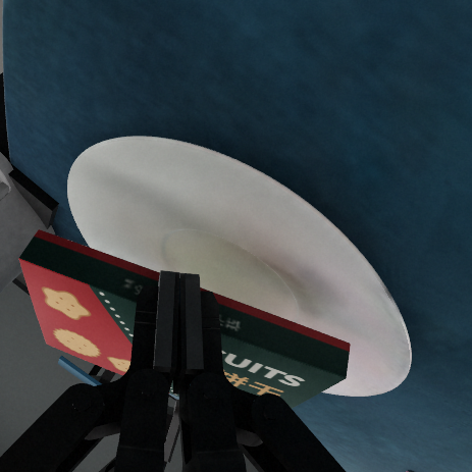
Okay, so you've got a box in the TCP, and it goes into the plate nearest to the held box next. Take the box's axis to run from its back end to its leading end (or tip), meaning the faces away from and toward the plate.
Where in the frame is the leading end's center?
(175, 331)

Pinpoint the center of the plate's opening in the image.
(221, 300)

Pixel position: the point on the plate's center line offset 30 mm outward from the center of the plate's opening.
(194, 343)

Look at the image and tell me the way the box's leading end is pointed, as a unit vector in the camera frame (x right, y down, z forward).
[0.28, -0.81, 0.52]

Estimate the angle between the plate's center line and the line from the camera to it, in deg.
67°

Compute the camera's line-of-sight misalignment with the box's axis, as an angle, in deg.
64°

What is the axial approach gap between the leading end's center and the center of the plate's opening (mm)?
34 mm

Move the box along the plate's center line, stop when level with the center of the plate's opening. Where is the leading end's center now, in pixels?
(208, 279)

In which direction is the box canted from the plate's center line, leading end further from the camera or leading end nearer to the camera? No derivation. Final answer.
Further

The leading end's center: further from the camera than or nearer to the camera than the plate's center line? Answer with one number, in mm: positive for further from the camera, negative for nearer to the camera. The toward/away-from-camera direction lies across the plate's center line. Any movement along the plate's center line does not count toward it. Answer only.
-15

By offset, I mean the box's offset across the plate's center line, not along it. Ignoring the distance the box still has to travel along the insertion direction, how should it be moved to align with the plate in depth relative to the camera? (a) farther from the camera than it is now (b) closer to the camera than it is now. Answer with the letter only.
a

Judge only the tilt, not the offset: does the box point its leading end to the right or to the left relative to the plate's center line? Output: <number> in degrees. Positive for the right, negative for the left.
-11

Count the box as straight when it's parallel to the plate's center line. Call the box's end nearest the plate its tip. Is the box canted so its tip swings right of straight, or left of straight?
Left

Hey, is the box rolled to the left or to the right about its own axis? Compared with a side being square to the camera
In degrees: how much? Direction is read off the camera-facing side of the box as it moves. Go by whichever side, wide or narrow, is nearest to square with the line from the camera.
Left, 1°

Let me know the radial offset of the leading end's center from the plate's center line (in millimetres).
19 mm
